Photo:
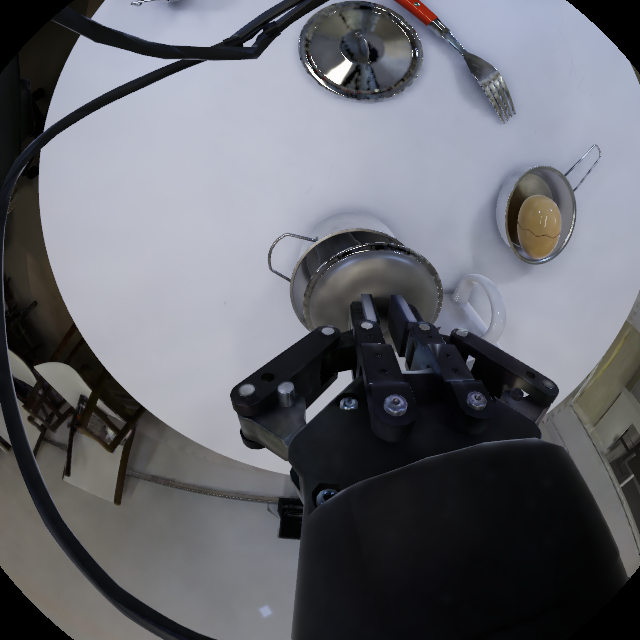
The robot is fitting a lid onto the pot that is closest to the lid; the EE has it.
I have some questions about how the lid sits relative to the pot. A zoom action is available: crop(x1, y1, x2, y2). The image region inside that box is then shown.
crop(210, 150, 510, 450)
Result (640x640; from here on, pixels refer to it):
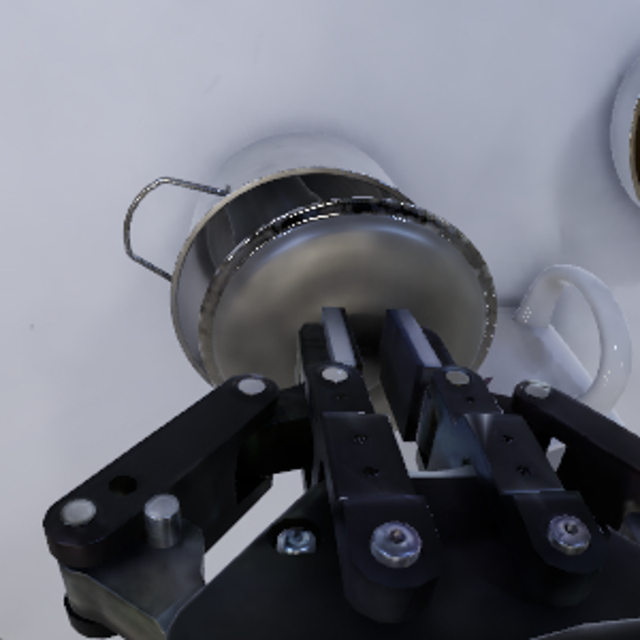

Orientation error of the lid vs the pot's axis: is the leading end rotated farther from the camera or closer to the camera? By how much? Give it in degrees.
Closer, 6°

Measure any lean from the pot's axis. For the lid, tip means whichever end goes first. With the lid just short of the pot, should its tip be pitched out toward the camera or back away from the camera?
Back away from the camera

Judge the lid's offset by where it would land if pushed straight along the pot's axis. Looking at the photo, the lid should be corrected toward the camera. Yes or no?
Yes

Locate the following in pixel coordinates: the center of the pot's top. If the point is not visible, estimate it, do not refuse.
(314, 307)

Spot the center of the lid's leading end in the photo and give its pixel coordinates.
(351, 337)

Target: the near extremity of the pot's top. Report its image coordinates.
(276, 171)

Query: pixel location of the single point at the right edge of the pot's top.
(452, 274)

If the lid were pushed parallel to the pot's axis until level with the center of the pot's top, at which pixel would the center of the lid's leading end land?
(345, 316)

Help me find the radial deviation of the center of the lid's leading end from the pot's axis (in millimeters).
11 mm
